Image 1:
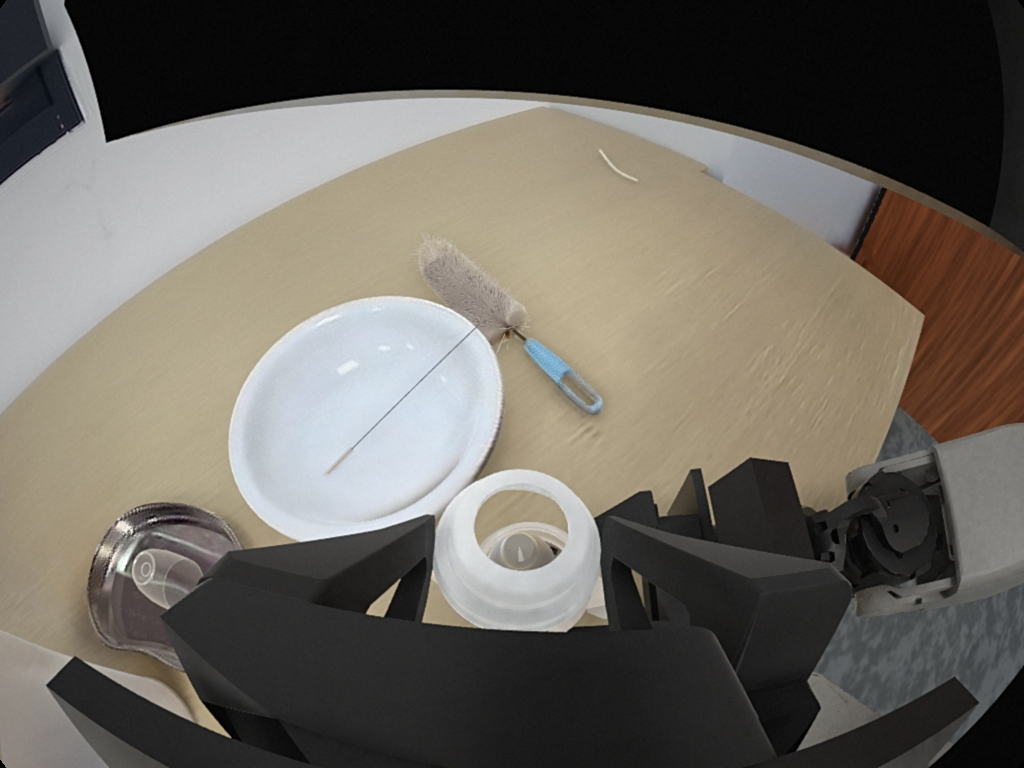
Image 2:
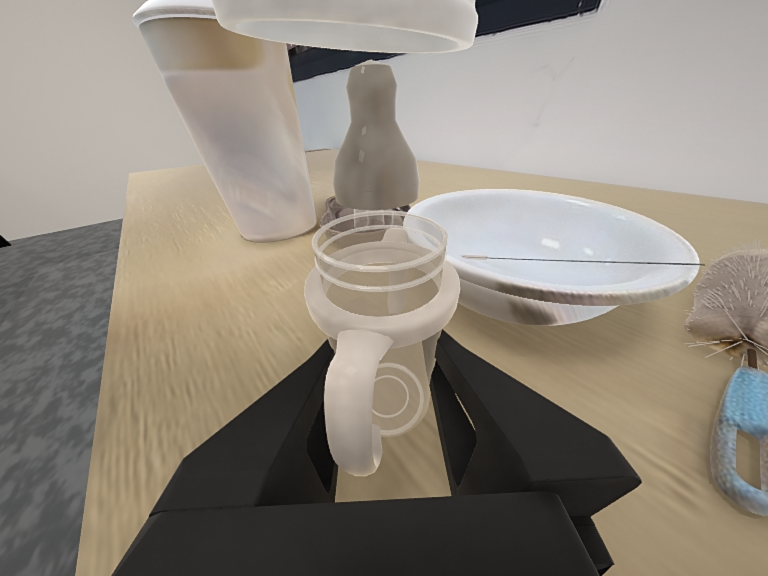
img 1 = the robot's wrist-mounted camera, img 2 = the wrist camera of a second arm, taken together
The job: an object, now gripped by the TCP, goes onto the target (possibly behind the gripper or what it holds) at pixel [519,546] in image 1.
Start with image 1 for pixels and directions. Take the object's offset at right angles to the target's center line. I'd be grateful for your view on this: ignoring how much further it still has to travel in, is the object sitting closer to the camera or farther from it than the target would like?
closer
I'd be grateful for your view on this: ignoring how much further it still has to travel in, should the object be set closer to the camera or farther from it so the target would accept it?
farther
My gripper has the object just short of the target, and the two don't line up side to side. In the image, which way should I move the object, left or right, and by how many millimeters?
Right, 1.2 mm
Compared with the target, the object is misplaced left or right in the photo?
Left
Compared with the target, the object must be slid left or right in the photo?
Right
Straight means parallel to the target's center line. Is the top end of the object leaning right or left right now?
Right
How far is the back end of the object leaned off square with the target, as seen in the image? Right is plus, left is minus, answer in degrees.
6°
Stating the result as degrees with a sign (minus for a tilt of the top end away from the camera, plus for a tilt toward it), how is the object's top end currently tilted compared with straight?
-4°
